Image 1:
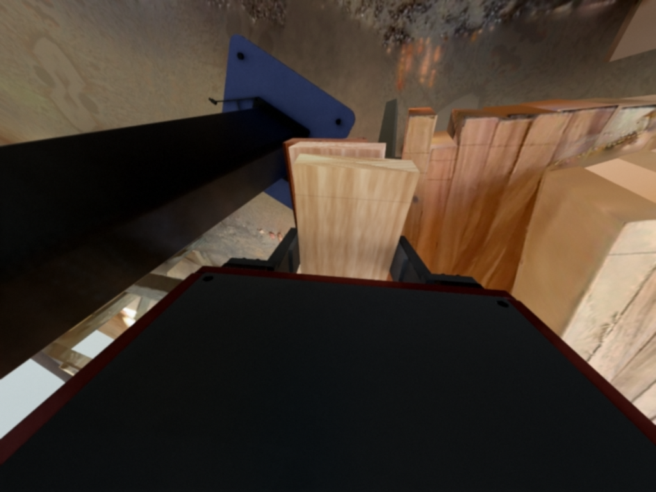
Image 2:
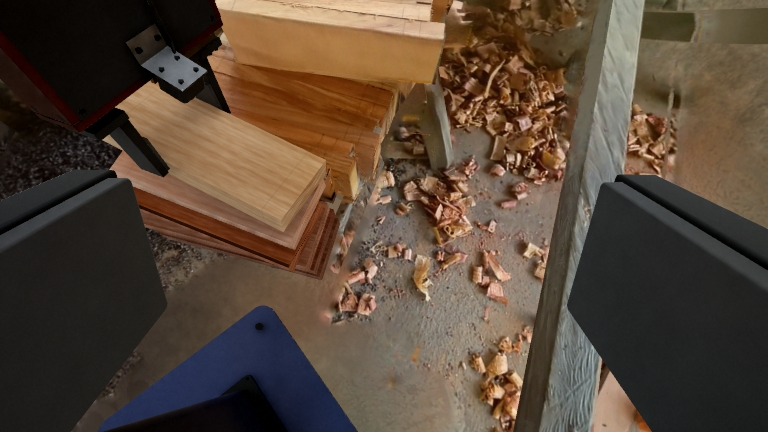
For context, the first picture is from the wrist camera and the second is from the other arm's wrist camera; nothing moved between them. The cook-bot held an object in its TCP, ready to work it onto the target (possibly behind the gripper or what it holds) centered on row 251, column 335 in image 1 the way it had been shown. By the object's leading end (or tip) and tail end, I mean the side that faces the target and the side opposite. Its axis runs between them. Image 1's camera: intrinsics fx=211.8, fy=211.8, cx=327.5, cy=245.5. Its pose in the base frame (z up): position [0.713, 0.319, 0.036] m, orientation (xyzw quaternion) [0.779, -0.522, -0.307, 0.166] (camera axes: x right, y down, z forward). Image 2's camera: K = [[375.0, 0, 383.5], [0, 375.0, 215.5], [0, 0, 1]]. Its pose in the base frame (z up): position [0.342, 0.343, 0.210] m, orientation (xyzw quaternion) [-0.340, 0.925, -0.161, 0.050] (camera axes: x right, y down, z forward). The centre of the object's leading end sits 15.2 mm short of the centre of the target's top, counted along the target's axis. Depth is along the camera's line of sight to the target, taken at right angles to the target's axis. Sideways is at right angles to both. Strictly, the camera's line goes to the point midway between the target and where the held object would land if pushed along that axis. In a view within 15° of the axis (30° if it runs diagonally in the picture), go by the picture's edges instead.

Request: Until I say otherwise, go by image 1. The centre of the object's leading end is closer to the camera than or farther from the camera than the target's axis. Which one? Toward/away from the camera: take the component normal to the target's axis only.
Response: closer
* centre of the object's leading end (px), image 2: [215, 157]
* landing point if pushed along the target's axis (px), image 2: [221, 164]
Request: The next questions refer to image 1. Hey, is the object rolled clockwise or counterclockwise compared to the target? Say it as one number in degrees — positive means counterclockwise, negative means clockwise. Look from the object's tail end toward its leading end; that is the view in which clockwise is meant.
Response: -5.0
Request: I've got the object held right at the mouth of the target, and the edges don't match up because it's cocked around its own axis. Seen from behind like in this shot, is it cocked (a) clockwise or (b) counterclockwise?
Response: a
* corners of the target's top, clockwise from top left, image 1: [288, 147], [383, 149], [365, 318], [310, 304]
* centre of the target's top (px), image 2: [215, 174]
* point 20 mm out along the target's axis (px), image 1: [329, 264]
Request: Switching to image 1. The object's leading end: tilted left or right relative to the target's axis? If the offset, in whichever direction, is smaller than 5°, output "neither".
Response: left
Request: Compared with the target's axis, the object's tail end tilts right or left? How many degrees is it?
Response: right, 13.3°
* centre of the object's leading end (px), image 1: [343, 263]
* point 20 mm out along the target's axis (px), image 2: [206, 165]
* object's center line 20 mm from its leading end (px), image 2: [210, 143]
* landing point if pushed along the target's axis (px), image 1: [347, 253]
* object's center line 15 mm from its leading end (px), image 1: [342, 274]
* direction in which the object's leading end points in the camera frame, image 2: [-0.15, 0.50, 0.85]
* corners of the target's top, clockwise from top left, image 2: [149, 112], [323, 176], [289, 244], [106, 172]
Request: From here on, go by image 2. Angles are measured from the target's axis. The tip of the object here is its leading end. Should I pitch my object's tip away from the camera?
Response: Yes.
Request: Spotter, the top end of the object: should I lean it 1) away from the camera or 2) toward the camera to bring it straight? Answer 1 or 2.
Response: 2
